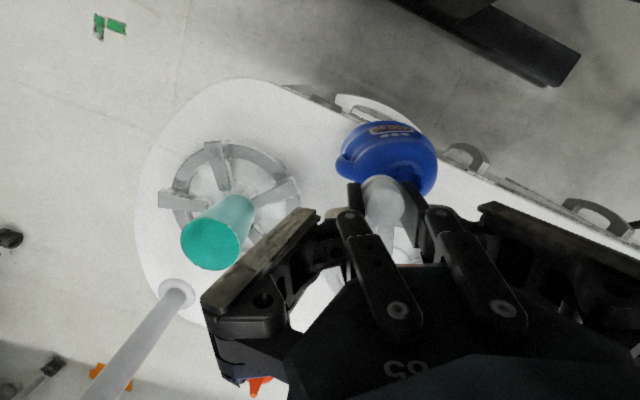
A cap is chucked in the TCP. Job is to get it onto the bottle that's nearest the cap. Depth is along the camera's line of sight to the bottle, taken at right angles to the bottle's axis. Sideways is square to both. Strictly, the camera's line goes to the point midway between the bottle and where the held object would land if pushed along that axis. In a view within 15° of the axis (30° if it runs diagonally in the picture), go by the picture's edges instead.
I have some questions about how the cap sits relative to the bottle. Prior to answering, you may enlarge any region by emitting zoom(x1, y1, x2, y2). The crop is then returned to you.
zoom(310, 130, 460, 280)
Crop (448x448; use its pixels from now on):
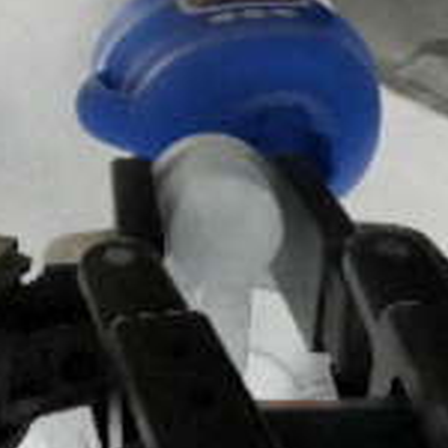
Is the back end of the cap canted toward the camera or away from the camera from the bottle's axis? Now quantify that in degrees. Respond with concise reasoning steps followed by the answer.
If it were straight, the cap would be seen about 22° from end-on
It's seen about 16° from end-on
Its back end leans 22 - 16 = 6° toward the camera, so its leading end points away from the camera
=> 6° toward
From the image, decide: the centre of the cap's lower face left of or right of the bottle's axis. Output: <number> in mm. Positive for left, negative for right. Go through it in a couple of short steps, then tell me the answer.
Leading end at (207, 196), bottle at (291, 162)
Gap along the axis ≈ 9.0 mm
Pushed straight on, it lands at (201, 180)
Its miss has a component of 87.9 px left
Scale that way ≈ 5.12 px/mm
Offset = 87.9 / 5.12 = 17.2 mm
=> 17.2
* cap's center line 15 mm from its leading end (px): (218, 217)
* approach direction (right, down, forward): [0.05, -0.36, 0.93]
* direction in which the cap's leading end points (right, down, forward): [0.06, -0.26, 0.96]
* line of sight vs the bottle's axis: 22°
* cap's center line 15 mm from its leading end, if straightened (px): (219, 226)
